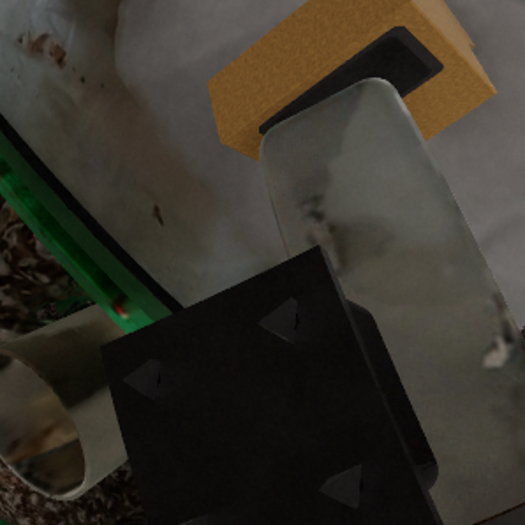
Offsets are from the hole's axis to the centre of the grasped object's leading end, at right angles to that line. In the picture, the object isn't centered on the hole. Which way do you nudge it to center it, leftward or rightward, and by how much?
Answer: Rightward, 9.4 mm

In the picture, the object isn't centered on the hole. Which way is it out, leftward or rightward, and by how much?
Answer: Leftward, 9.4 mm

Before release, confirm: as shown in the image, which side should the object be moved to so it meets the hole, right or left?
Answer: Right

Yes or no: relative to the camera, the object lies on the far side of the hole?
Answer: Yes

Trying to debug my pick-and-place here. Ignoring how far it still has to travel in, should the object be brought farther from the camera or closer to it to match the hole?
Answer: Closer

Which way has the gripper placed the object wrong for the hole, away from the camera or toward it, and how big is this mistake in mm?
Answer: Away from the camera, 1.8 mm.

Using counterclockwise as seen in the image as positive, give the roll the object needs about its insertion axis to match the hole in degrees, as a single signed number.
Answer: 14.5

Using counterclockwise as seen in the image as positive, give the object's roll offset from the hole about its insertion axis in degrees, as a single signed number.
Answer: -14.5
